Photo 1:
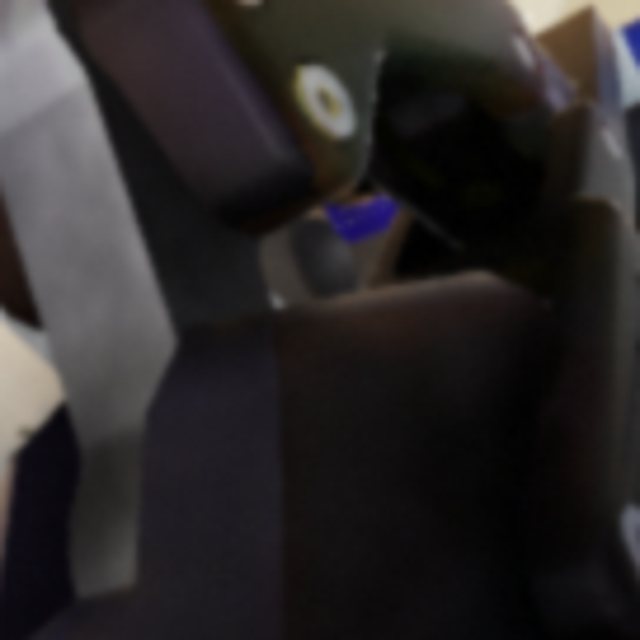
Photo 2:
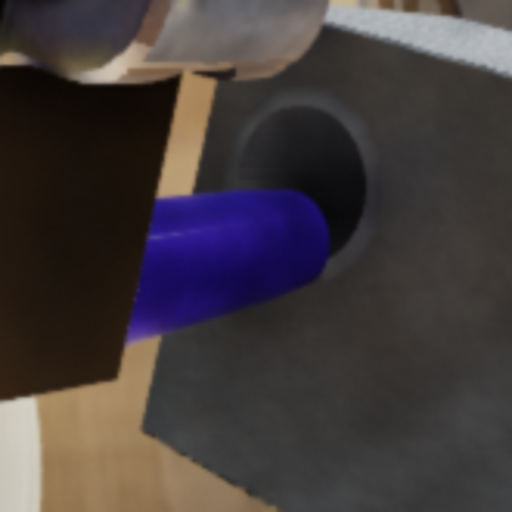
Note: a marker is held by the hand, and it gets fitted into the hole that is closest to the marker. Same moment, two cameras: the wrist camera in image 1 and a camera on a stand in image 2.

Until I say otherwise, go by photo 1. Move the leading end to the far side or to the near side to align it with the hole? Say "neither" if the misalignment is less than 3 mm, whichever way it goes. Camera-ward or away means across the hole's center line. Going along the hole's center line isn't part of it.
neither
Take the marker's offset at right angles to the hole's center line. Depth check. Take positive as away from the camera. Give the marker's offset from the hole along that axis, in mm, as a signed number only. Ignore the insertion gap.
+1.5
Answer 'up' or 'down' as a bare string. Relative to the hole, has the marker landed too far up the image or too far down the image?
up
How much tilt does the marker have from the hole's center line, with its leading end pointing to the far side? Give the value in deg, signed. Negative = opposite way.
-4
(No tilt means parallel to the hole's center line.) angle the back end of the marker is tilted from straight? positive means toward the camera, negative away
-4°
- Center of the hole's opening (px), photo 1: (328, 260)
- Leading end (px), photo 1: (342, 217)
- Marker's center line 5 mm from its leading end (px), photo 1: (366, 204)
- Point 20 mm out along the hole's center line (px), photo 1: (426, 214)
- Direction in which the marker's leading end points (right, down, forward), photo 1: [-0.83, 0.47, 0.29]
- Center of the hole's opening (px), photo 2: (299, 185)
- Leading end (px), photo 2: (290, 238)
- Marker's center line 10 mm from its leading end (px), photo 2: (220, 252)
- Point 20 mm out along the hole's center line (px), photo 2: (163, 190)
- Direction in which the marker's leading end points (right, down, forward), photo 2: [0.72, -0.08, 0.69]
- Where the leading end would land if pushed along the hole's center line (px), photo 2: (321, 236)
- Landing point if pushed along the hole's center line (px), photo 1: (319, 229)
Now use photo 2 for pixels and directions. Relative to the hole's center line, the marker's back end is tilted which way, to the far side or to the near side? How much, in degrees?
2° to the far side
